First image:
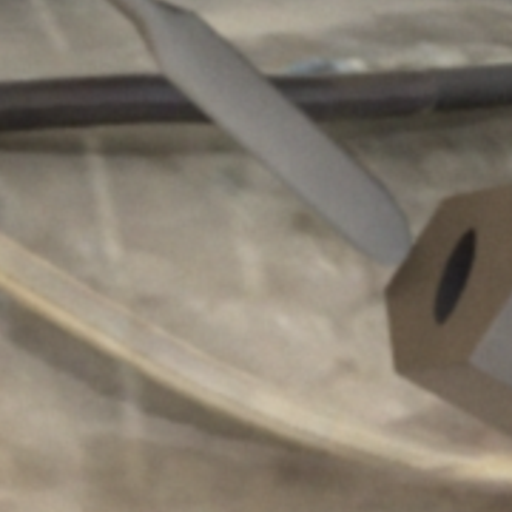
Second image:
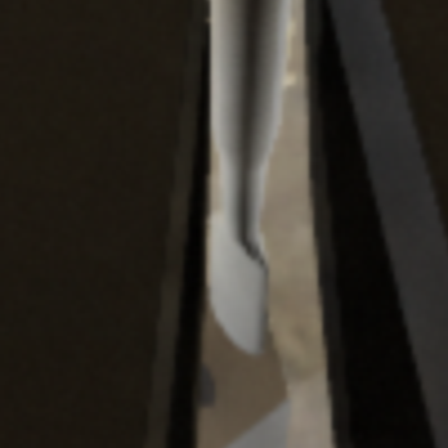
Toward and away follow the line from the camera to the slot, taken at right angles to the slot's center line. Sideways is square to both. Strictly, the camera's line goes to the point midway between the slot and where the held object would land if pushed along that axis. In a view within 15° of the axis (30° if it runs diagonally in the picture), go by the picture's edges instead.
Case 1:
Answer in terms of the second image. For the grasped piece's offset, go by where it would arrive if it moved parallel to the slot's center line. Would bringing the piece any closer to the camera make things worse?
No

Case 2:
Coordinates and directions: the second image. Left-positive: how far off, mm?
-4.4 mm

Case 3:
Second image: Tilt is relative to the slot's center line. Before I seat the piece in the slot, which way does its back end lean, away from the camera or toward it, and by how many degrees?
Toward the camera, by 10 degrees.

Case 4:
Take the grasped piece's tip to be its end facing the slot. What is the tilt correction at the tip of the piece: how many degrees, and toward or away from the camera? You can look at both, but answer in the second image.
10° toward the camera

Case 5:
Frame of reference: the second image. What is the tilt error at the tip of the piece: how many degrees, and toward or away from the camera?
10° away from the camera
